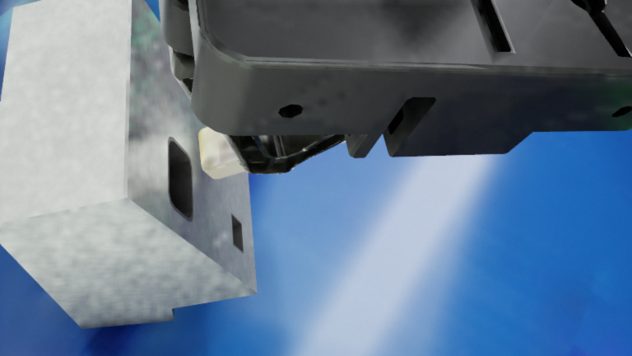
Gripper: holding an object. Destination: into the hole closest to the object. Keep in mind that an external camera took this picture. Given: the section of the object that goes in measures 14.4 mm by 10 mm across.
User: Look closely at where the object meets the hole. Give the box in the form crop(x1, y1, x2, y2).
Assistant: crop(100, 70, 280, 250)
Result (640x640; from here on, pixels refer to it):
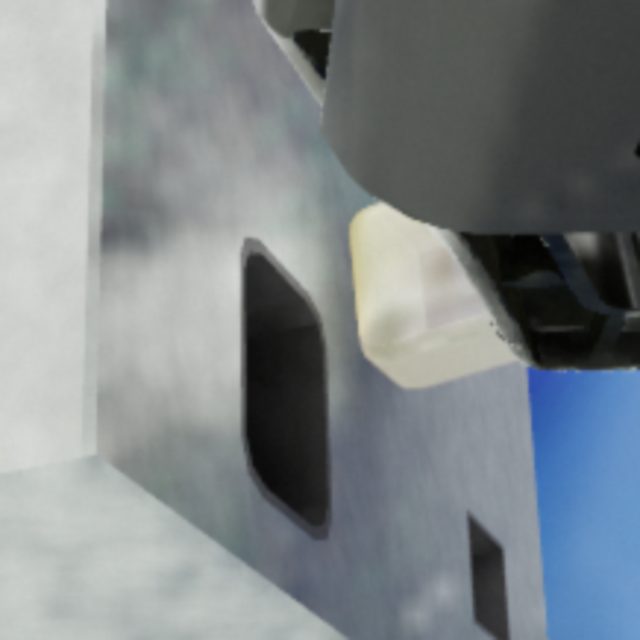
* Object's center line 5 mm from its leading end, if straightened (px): [427, 294]
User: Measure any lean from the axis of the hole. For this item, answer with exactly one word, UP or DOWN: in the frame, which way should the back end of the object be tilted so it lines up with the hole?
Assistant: DOWN
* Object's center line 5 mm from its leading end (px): [425, 289]
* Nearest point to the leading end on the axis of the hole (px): [325, 382]
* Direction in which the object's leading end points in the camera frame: [-0.95, 0.27, 0.17]
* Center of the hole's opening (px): [287, 389]
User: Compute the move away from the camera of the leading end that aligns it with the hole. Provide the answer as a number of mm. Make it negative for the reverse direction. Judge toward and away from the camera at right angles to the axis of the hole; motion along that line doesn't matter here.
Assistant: -15
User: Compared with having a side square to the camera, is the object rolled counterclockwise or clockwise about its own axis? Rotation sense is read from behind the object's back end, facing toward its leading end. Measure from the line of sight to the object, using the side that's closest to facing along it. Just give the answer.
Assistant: Clockwise
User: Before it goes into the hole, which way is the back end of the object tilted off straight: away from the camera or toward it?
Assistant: The back end is tilted 2° toward the camera.
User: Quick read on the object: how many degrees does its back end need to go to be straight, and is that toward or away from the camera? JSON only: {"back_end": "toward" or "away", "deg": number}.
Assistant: {"back_end": "away", "deg": 2}
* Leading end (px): [370, 306]
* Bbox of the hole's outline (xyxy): [243, 234, 329, 540]
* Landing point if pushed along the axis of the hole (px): [335, 313]
